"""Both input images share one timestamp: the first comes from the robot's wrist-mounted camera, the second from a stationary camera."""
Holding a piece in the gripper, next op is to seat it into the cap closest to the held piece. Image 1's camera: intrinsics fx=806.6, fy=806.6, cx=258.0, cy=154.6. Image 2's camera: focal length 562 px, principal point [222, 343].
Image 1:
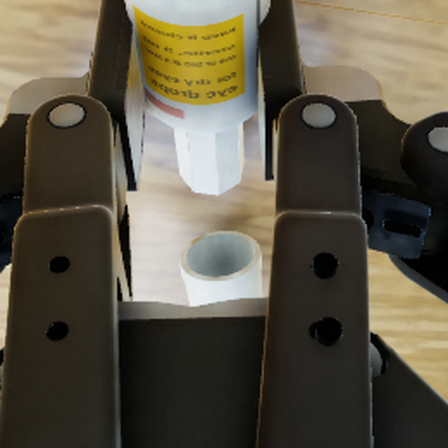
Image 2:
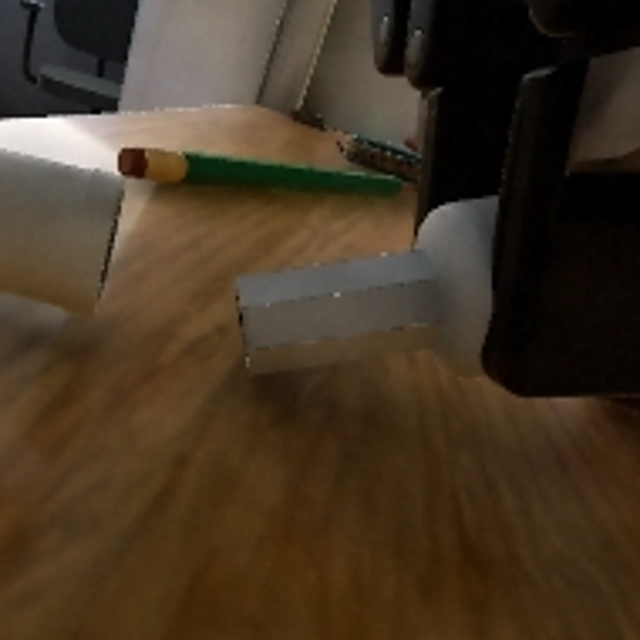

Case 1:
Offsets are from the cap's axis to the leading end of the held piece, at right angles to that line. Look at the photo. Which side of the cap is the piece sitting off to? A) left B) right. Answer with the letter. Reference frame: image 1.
B

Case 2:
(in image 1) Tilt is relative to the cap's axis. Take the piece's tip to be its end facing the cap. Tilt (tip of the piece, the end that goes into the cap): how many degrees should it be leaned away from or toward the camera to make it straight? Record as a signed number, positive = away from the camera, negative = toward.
-24°

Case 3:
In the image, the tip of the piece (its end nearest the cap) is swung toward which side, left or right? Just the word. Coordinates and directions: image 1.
left

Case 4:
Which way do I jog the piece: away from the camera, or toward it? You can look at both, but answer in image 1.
toward
